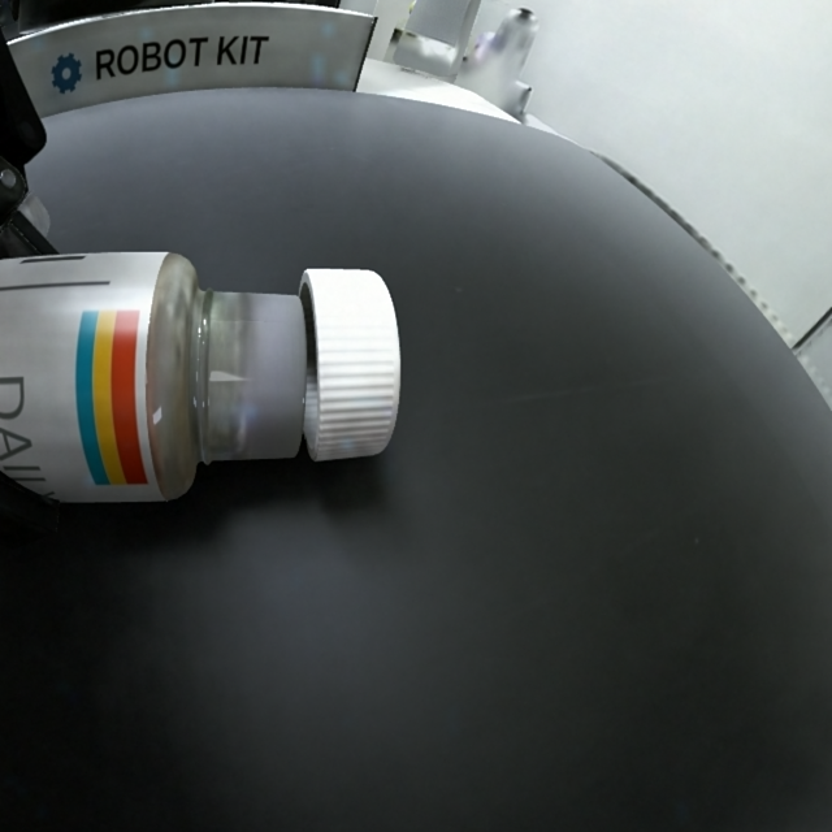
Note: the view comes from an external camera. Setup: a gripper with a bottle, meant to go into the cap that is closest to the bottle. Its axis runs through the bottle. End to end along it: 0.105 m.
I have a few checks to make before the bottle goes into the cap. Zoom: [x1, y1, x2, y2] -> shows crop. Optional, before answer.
[0, 30, 470, 500]
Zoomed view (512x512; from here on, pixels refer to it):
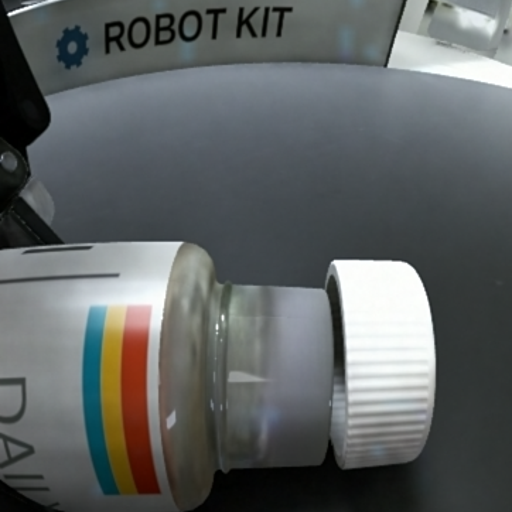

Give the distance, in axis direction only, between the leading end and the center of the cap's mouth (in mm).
3.0 mm

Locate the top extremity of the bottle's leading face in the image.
(319, 290)

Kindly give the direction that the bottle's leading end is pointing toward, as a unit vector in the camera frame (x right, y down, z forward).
[0.89, -0.02, 0.45]

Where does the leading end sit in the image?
(315, 377)

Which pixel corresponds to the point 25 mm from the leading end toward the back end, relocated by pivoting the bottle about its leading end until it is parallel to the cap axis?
(192, 385)

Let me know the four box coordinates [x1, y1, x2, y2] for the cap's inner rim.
[323, 274, 345, 455]

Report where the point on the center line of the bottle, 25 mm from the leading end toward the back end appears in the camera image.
(190, 377)

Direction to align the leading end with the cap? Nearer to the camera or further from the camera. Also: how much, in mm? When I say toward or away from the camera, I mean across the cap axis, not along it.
Can't tell exactly from this view: somewhere between 11.0 mm nearer and 1.0 mm nearer. I'd look again from closer, or from another side.

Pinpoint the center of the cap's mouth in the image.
(332, 365)

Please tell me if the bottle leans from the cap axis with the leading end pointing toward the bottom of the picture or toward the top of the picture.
Down

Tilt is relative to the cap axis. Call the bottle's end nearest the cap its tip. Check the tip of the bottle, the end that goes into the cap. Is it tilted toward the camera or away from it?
Away from it

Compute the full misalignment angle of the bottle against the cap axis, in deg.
6.6°
